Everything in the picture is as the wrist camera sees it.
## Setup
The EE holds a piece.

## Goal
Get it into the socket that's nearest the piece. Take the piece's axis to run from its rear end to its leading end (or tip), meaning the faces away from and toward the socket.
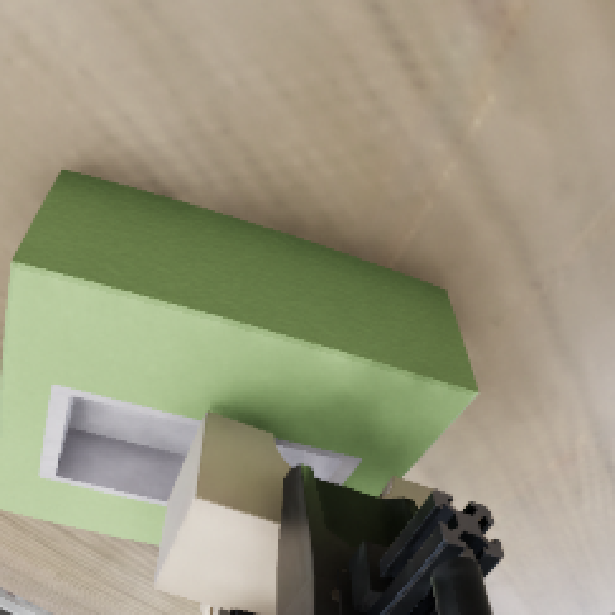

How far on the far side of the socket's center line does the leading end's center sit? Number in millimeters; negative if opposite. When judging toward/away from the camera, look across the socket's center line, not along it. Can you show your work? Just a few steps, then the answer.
Leading end at (308, 498), socket at (192, 469)
Gap along the axis ≈ 9.8 mm
Pushed straight in, it lands at (307, 465)
Its miss has a component of 7.0 px to the near side
Scale that way ≈ 2.28 px/mm
Offset = 7.0 / 2.28 = 3.1 mm
Final answer: -3.1
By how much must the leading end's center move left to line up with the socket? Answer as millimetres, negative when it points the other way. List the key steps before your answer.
Leading end at (308, 498), socket at (192, 469)
Gap along the axis ≈ 9.8 mm
Pushed straight in, it lands at (307, 465)
Its miss has a component of 114.6 px right
Scale that way ≈ 3.94 px/mm
Offset = 114.6 / 3.94 = 29.1 mm
Final answer: 29.1
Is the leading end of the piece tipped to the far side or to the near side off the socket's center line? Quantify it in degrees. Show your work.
If it were straight, the piece would be seen about 57° from end-on
It's seen about 42° from end-on
Its rear end leans 57 - 42 = 15° to the near side, so its leading end points to the far side
Final answer: 15 degrees to the far side
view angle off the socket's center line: 55 degrees
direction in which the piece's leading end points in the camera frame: [0.01, -0.53, 0.85]
